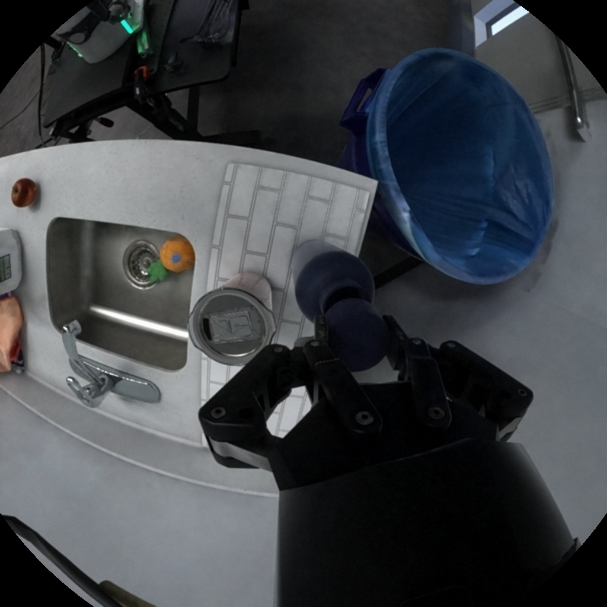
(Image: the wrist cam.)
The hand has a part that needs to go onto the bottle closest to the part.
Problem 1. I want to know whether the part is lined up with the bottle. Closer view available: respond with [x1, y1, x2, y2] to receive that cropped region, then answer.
[310, 230, 450, 370]
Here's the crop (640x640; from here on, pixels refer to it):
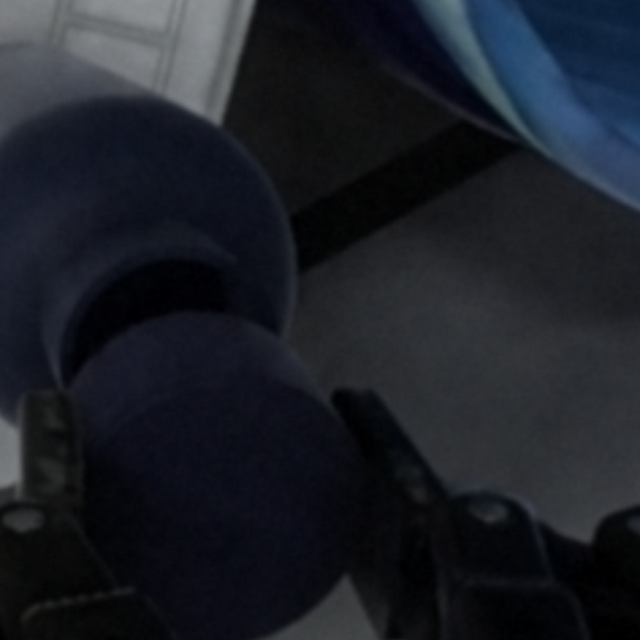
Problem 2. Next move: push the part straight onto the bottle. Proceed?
Not yet. Swing the part's tail end 5° right, pivoting on its leading end. Shift the part 1 mm left and 10 mm up in the image. Then guide it straight on.
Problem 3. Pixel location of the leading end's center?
(189, 439)
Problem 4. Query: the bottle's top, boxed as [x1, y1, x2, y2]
[57, 245, 281, 461]
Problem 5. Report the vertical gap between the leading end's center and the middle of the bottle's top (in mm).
9 mm
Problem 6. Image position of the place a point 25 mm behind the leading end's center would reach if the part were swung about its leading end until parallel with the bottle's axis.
(233, 511)
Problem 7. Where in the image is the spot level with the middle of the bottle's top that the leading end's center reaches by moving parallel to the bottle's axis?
(176, 417)
